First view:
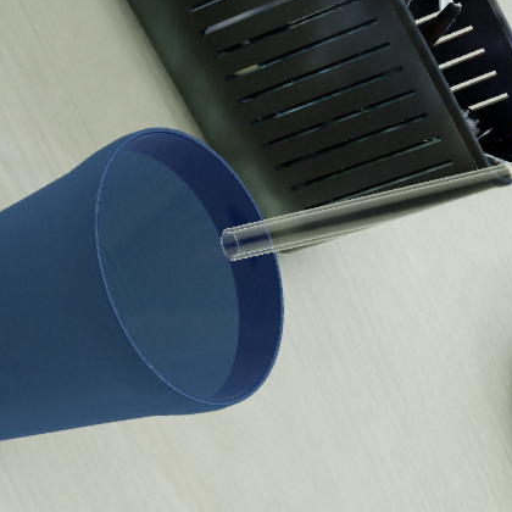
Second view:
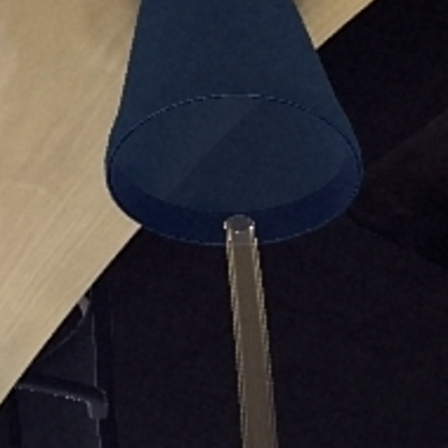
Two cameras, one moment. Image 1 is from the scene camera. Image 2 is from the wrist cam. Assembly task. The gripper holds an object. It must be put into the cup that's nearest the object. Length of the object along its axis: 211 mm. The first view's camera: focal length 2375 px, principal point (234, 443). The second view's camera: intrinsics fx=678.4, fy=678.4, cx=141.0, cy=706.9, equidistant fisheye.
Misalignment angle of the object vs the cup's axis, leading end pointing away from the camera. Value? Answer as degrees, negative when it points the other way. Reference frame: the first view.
-4

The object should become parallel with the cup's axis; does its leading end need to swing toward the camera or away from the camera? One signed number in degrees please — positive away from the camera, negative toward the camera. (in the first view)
4

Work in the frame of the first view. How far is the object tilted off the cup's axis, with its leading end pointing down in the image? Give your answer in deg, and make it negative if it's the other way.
-6

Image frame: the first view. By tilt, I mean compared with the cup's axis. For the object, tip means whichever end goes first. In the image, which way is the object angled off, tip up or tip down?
Tip up

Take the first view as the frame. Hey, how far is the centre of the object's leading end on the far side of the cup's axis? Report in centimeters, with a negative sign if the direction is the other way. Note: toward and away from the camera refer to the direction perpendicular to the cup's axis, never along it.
-0.29

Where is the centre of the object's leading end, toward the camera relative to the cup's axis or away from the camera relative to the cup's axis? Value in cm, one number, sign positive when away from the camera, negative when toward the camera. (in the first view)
-0.29
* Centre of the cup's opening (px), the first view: (193, 265)
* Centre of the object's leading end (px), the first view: (229, 244)
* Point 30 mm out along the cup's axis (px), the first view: (272, 238)
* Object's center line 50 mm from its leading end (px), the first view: (378, 210)
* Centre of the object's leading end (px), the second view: (239, 223)
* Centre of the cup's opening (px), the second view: (234, 180)
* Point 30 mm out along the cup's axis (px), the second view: (239, 248)
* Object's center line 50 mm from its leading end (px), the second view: (251, 342)
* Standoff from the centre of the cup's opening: 1.70 cm
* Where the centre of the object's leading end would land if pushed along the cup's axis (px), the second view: (236, 186)
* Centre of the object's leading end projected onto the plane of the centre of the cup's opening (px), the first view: (185, 260)

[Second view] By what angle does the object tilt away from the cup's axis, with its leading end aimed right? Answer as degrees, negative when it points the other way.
-2

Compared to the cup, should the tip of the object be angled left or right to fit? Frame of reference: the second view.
Right.
